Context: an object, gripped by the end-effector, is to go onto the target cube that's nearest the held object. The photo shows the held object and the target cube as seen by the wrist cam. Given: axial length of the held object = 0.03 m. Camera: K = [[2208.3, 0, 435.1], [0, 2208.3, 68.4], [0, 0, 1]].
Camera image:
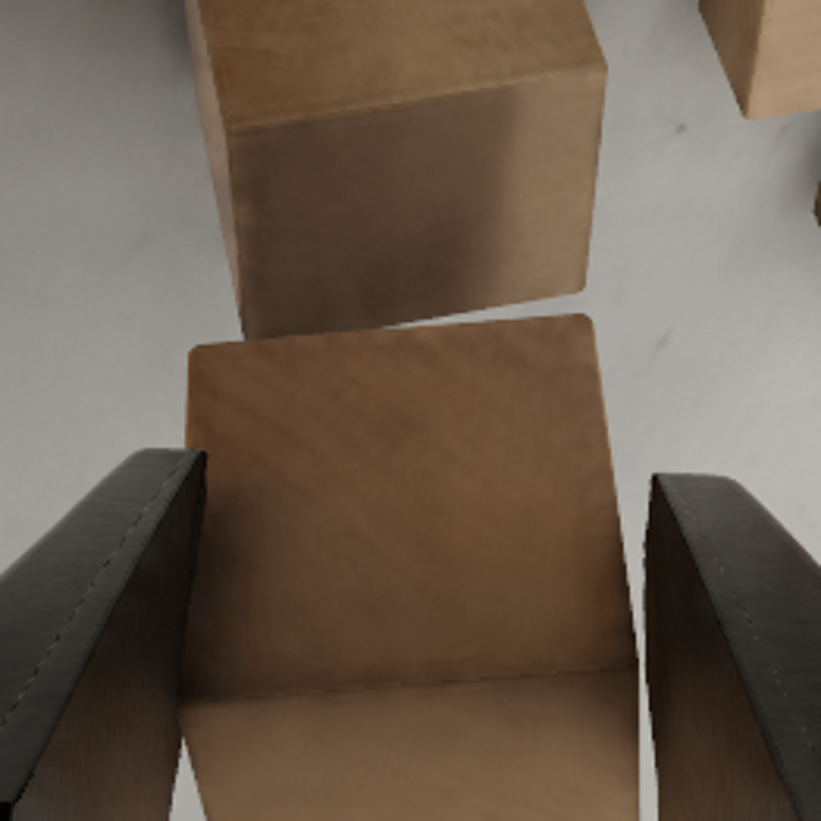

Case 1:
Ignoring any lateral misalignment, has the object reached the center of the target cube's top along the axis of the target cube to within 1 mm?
no
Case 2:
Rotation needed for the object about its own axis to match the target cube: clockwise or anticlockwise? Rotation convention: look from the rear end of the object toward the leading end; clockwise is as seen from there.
clockwise
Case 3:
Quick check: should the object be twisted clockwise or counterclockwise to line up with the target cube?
clockwise
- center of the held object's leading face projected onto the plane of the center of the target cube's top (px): (362, 278)
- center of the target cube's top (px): (420, 219)
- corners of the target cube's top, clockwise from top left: (222, 129), (614, 67), (589, 296), (244, 357)
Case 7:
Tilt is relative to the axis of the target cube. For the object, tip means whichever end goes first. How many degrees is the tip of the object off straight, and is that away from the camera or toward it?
7.5°, away from the camera
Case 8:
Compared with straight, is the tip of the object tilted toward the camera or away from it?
The tip is tilted 7.5° away from the camera.
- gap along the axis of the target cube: 1.67 cm
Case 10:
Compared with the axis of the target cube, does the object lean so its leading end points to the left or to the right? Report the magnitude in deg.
8.7 deg right
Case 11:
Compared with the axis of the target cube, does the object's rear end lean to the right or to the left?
left
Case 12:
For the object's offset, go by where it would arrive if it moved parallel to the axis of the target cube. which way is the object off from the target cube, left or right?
left
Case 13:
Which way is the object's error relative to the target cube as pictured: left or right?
Left
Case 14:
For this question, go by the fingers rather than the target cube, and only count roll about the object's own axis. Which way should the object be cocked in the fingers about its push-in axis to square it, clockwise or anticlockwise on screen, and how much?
clockwise, 4.7°
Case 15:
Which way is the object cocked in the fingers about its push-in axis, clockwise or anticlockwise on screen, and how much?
anticlockwise, 4.7°
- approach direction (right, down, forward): [-0.22, -0.73, 0.65]
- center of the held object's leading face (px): (404, 448)
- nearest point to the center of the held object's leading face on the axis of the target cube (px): (466, 390)
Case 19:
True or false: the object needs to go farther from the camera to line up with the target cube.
False
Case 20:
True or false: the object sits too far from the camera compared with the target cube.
True
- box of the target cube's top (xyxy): [222, 67, 614, 357]
